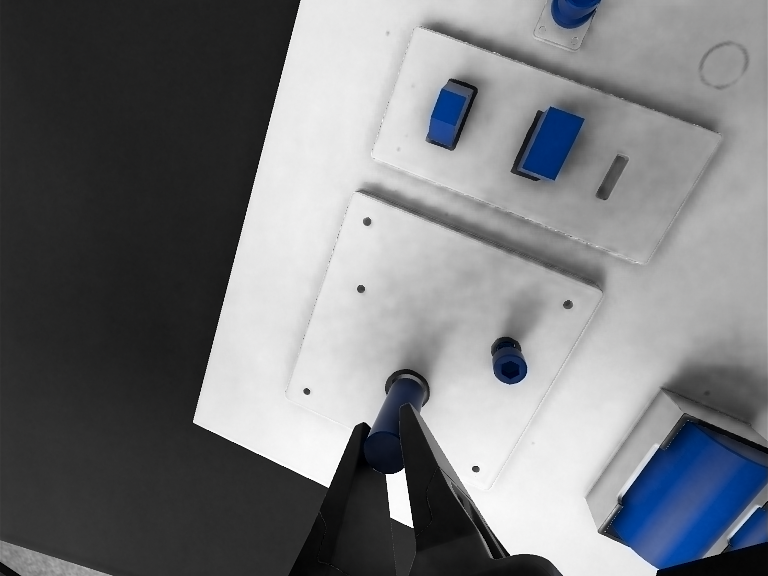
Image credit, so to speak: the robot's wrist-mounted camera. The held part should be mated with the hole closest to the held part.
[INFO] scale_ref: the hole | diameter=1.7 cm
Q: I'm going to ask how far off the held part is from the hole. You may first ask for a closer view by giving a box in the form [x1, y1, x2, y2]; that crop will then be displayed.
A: [310, 330, 490, 510]
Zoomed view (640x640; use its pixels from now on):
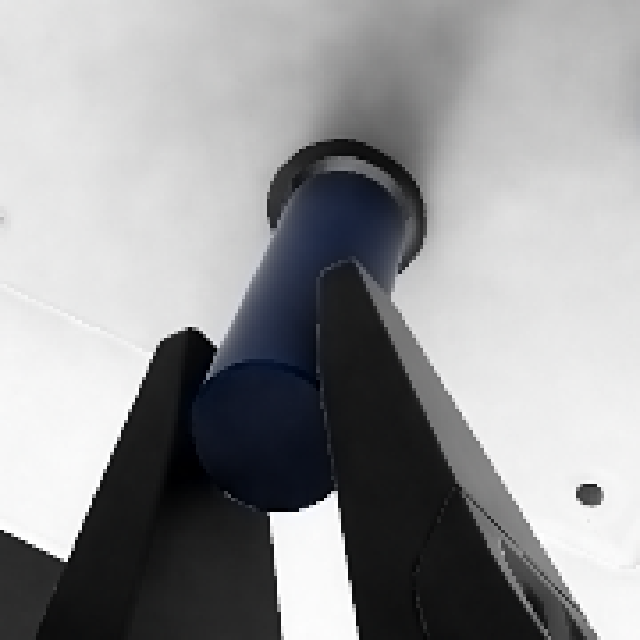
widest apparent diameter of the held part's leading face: 125 px
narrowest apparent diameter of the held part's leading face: 113 px
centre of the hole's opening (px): [345, 215]
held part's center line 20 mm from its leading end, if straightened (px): [321, 313]
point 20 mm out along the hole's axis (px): [322, 298]
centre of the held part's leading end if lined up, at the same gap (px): [343, 225]
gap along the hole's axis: 3 mm
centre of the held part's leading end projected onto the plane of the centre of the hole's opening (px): [347, 217]

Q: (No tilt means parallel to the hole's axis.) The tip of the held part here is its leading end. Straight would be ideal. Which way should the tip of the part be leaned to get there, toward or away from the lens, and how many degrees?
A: Toward the lens, 5°

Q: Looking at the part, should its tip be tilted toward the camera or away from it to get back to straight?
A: toward

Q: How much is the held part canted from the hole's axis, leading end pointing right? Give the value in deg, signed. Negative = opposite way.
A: 2

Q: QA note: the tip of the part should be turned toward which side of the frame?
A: Left
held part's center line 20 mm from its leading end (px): [319, 298]
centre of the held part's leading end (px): [345, 227]
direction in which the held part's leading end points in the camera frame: [0.21, -0.16, 0.97]
